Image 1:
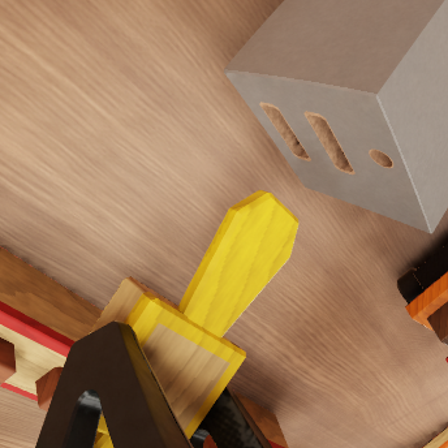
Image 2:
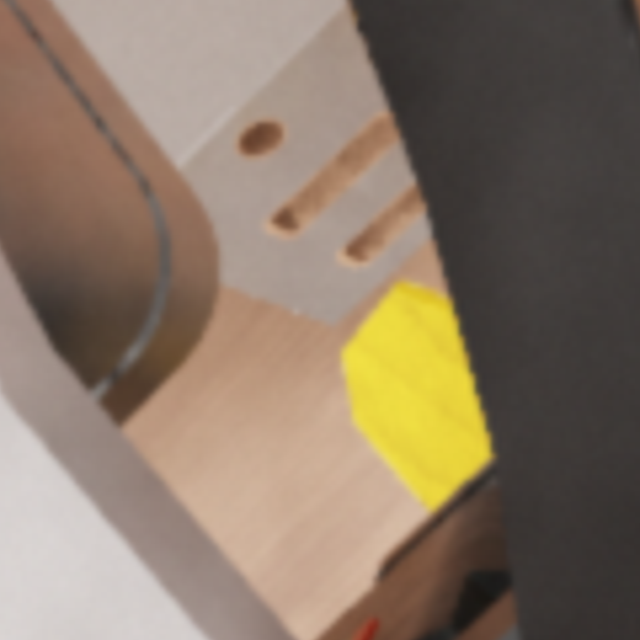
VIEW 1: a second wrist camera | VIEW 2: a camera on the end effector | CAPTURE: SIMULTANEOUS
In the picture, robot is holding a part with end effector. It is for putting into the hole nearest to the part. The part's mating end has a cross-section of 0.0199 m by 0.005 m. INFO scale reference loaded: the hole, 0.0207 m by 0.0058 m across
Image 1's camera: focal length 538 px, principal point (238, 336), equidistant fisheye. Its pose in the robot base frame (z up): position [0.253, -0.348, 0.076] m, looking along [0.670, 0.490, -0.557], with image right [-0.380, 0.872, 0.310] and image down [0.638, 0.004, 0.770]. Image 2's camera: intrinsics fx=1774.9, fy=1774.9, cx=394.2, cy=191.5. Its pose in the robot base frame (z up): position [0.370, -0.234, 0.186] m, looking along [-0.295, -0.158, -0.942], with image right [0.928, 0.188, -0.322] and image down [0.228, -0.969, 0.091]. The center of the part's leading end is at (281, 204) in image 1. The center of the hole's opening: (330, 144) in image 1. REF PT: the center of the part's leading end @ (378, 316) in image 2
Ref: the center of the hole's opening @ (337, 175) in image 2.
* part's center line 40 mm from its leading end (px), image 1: (180, 352)
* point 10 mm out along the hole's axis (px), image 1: (308, 175)
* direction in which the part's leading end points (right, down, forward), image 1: [0.56, -0.83, -0.04]
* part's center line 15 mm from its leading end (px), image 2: (441, 410)
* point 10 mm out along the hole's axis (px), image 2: (368, 232)
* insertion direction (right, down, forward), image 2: [-0.40, -0.70, 0.59]
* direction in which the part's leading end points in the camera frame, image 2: [-0.48, -0.67, 0.57]
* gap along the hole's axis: 21 mm
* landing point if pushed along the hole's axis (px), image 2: (310, 190)
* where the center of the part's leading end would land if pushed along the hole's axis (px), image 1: (330, 136)
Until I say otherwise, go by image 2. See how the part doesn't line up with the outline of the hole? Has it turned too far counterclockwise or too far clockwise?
counterclockwise
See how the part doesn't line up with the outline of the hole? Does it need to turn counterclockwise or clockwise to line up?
clockwise
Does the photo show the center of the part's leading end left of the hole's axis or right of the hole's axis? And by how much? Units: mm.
left, 4 mm
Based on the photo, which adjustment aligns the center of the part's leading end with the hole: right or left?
right
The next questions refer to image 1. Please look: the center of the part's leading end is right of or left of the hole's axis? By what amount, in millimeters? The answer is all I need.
left, 1 mm
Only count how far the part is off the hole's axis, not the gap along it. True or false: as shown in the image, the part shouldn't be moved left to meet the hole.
True
